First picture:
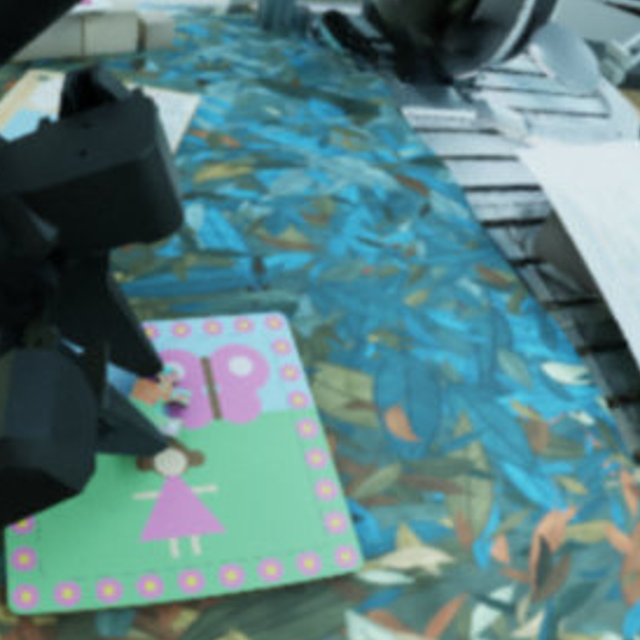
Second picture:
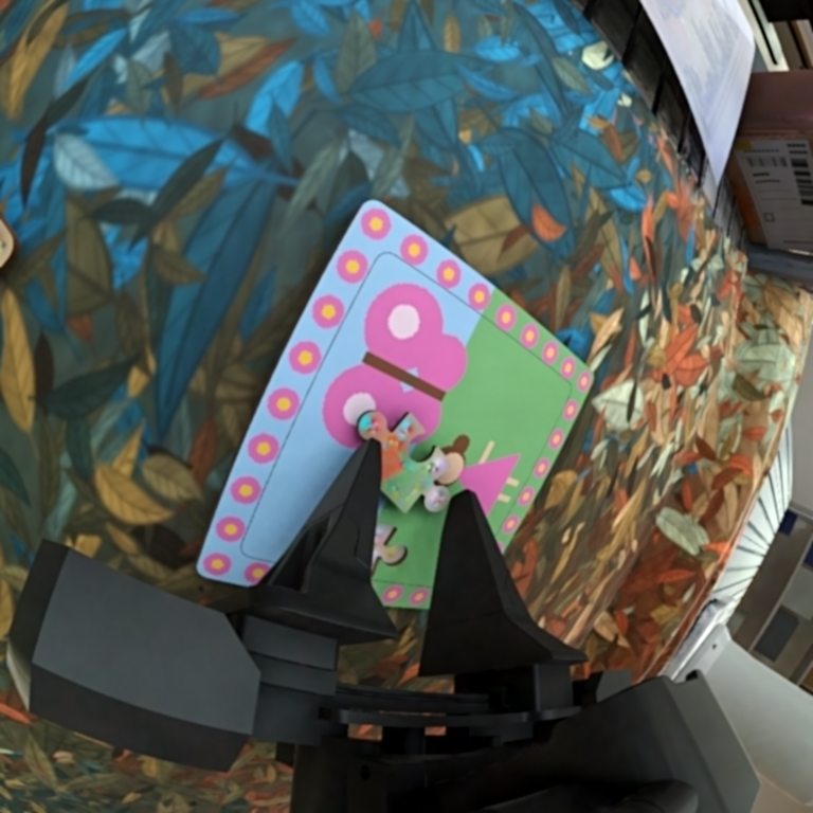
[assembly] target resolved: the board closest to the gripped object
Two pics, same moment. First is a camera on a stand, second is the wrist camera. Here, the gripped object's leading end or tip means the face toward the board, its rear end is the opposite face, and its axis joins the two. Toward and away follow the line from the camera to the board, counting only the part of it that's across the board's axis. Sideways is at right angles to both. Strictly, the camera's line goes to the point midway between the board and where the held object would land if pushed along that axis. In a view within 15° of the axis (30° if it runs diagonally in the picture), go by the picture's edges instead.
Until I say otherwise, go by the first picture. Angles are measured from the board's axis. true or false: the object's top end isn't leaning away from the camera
false

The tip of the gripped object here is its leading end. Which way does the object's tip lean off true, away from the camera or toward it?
Toward

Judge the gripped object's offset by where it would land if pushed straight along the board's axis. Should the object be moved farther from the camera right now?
No

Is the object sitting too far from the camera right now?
Yes

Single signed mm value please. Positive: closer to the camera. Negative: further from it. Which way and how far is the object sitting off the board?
-15

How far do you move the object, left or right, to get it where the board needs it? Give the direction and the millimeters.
6 mm right

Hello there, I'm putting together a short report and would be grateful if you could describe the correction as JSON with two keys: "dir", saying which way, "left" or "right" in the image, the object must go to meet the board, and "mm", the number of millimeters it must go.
{"dir": "right", "mm": 6}

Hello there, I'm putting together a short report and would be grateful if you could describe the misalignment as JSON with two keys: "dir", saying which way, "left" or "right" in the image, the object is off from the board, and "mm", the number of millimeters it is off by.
{"dir": "left", "mm": 6}
